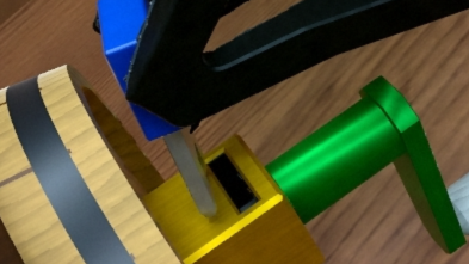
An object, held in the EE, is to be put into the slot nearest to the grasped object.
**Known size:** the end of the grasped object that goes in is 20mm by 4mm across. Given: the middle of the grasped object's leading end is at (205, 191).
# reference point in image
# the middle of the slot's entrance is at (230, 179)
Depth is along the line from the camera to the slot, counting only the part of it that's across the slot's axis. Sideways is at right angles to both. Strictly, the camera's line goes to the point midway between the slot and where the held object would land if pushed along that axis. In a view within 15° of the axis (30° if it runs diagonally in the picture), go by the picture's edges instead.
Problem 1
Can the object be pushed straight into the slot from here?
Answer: No. Swing the object's rear end 8° left, pivoting on its leading end. Turn it 12° counterclockwise, as seen from its rear end. Shift the object 0.0062 m right. Then push it straight in.
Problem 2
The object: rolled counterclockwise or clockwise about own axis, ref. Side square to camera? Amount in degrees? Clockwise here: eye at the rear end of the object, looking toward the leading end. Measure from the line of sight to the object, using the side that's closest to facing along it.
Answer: 8° clockwise
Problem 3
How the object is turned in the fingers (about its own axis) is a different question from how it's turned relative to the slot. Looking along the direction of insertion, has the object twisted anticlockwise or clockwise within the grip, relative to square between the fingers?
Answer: clockwise
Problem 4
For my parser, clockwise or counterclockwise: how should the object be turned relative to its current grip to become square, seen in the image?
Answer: counterclockwise
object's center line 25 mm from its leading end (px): (168, 112)
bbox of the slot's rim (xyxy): [204, 149, 259, 213]
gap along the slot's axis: 0.0015 m
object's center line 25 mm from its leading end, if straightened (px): (154, 120)
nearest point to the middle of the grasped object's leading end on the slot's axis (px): (228, 175)
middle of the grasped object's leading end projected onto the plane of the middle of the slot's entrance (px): (208, 195)
